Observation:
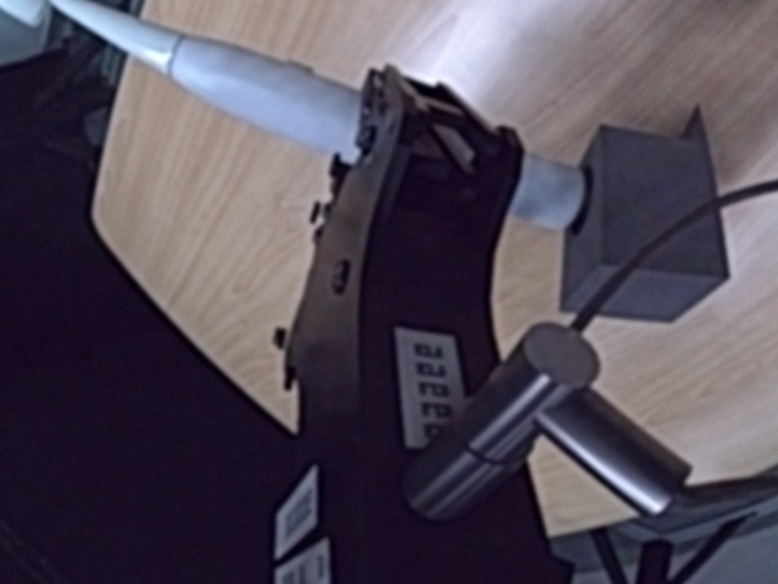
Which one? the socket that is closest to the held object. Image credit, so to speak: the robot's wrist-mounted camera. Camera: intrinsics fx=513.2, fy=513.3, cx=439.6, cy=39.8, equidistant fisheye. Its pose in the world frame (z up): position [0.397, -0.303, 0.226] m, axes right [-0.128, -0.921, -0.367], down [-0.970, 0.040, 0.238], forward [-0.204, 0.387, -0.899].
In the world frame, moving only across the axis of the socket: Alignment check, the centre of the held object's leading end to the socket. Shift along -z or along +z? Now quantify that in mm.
+z, 3.0 mm
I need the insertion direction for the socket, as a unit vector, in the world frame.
[-0.31, -0.92, -0.25]
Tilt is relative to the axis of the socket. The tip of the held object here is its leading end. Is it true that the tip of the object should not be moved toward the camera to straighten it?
No
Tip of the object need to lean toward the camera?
Yes
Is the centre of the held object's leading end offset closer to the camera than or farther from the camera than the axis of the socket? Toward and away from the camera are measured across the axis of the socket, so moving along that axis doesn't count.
Farther
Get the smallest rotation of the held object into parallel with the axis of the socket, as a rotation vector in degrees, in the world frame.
[-9, 0, 13]
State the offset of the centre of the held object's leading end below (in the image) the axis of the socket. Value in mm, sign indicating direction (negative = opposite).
0.2
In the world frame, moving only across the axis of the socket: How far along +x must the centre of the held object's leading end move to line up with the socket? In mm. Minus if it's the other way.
1.9
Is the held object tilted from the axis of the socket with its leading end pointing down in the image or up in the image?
Down
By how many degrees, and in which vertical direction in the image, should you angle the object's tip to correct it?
6.0° up
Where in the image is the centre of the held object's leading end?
(567, 198)
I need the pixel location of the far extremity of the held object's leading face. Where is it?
(553, 195)
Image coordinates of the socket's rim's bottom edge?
(573, 236)
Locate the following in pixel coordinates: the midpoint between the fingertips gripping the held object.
(374, 120)
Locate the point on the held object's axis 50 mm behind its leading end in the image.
(440, 157)
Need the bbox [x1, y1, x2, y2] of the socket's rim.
[569, 164, 593, 236]
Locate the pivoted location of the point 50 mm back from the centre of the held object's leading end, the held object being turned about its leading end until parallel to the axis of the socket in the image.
(432, 171)
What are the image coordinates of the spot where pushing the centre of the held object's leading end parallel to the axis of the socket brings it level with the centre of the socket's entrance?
(578, 200)
